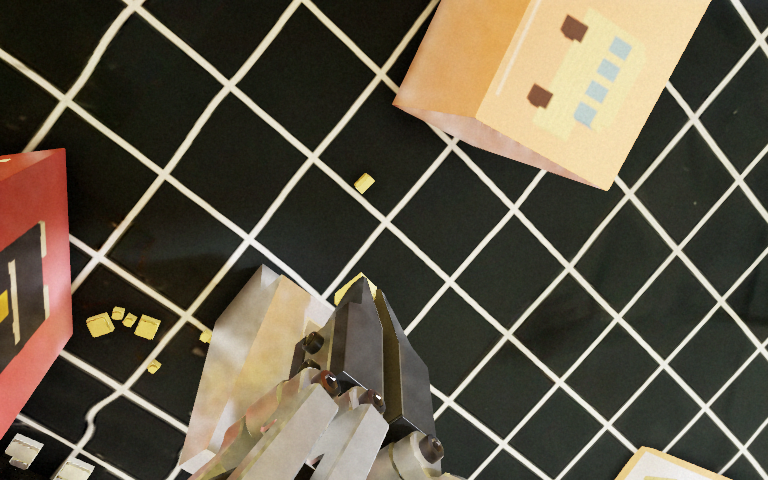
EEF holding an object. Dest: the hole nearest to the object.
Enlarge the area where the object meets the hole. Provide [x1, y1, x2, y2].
[230, 230, 370, 370]
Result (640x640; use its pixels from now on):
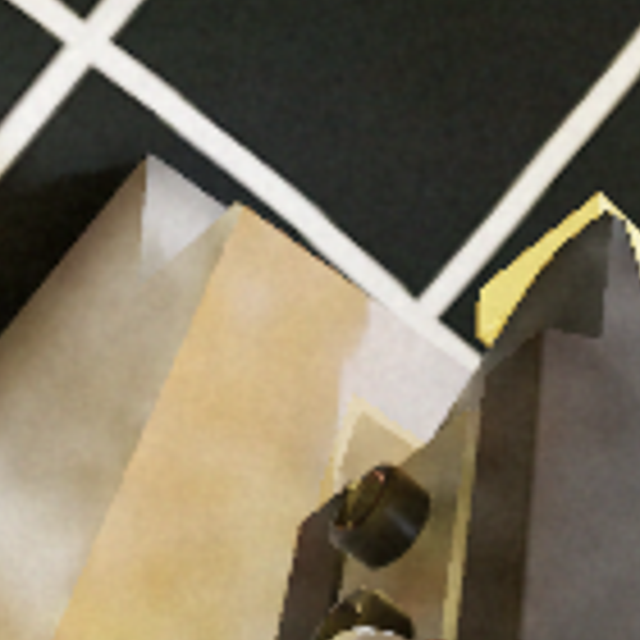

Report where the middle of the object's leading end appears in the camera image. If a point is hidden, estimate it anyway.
(516, 351)

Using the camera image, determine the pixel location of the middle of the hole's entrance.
(394, 494)

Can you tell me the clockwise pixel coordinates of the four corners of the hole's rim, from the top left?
(360, 409), (461, 480), (430, 582), (324, 510)

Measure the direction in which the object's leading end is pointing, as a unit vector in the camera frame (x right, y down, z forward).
[-0.75, 0.61, 0.24]

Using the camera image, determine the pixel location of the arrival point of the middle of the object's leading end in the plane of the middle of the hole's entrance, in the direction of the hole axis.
(364, 461)

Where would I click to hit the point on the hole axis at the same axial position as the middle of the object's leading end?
(547, 387)

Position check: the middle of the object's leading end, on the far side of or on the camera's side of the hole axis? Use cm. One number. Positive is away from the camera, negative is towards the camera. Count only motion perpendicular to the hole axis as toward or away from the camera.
-0.06

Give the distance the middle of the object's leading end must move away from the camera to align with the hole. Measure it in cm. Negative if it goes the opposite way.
0.06

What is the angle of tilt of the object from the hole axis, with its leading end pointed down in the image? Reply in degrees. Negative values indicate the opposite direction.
3

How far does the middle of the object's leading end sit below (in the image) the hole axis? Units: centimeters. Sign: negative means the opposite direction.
-0.34

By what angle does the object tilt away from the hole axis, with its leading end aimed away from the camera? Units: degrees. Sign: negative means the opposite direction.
-18

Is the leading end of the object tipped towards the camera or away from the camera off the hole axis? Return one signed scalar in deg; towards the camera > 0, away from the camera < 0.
18

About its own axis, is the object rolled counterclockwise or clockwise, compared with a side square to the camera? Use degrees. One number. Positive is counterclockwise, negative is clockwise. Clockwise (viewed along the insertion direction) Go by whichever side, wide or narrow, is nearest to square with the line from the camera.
25
